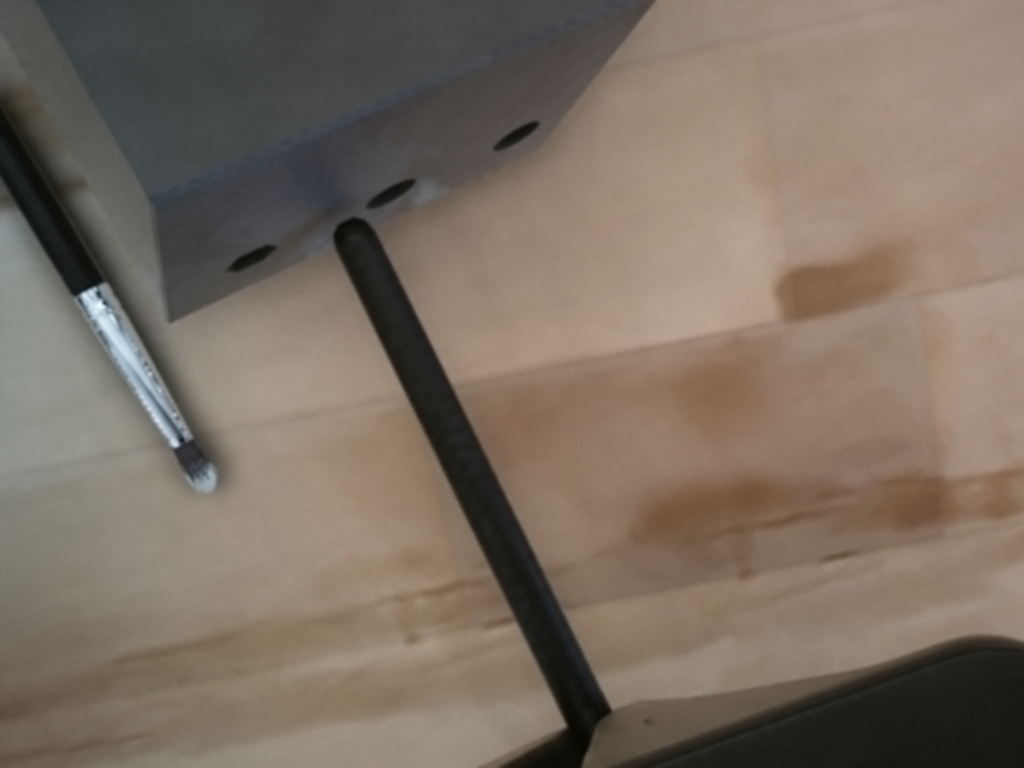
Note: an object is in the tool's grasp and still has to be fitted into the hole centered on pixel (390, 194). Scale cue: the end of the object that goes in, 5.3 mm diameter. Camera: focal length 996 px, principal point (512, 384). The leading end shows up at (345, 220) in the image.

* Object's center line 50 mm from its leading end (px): (533, 599)
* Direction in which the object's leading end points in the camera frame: [-0.41, -0.88, -0.24]
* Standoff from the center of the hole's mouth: 2 mm
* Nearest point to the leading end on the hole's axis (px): (397, 206)
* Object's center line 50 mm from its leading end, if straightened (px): (573, 620)
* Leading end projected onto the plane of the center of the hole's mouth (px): (338, 207)
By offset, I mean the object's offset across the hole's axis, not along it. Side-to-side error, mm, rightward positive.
-6 mm
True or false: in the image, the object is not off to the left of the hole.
False
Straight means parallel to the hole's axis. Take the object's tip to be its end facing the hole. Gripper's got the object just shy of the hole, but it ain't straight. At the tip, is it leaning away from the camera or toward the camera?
Toward
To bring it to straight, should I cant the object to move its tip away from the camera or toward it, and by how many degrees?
Tip away from the camera, 14.7°
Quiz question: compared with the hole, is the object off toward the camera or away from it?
Toward it
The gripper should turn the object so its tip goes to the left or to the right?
So the tip goes to the left.
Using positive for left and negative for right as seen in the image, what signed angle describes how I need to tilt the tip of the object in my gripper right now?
3.9°
